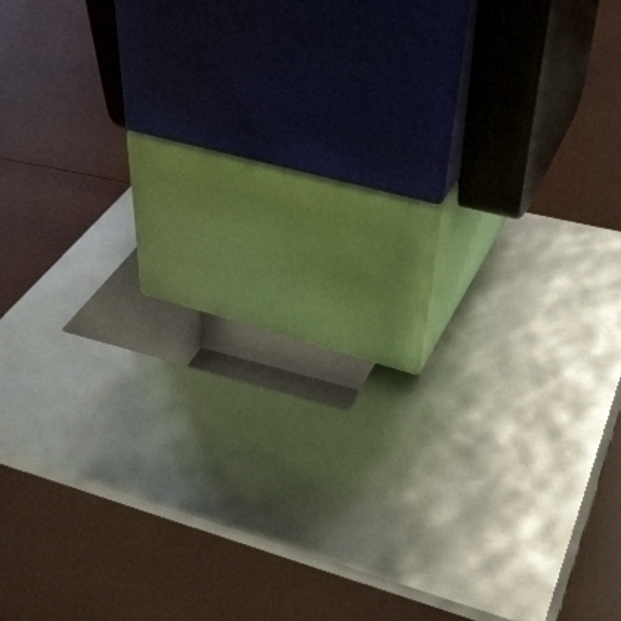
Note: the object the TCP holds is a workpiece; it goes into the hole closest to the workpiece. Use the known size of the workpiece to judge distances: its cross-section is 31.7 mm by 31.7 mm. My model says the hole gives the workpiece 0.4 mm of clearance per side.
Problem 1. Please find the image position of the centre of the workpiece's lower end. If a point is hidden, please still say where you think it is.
(331, 253)

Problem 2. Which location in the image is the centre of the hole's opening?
(260, 282)

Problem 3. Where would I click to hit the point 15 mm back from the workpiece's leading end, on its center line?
(338, 132)

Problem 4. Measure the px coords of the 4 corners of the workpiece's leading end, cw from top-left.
(264, 156), (510, 214), (418, 377), (139, 294)

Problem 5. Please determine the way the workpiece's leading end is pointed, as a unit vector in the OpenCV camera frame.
[0.03, 0.72, 0.69]

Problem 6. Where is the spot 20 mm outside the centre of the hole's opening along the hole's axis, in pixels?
(260, 117)

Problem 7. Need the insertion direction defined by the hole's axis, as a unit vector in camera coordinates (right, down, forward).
[0.03, 0.74, 0.68]

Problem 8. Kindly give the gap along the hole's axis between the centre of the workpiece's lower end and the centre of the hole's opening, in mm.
1.7

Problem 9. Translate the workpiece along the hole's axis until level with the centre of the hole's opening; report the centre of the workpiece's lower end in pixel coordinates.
(331, 265)

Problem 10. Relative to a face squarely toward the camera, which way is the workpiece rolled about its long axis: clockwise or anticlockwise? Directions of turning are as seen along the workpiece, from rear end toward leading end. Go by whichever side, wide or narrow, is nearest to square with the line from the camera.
Clockwise

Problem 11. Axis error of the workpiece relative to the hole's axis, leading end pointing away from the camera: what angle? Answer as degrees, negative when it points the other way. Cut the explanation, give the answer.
1.3

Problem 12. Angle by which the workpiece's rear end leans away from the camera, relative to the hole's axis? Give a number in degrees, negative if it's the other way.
-1.3

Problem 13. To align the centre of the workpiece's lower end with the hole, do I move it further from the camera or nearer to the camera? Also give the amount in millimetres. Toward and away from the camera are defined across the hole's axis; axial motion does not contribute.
3.5 mm nearer

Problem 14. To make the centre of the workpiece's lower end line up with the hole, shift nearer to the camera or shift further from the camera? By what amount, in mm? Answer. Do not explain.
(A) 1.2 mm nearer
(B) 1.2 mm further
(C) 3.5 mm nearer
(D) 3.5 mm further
C

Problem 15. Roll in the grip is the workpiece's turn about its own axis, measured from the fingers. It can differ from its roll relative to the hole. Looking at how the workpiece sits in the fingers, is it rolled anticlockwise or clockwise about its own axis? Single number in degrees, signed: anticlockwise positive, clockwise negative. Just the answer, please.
0.4

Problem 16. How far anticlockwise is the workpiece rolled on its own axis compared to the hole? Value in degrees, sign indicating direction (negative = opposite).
-2.0

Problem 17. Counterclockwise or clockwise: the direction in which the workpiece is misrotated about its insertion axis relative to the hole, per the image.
clockwise
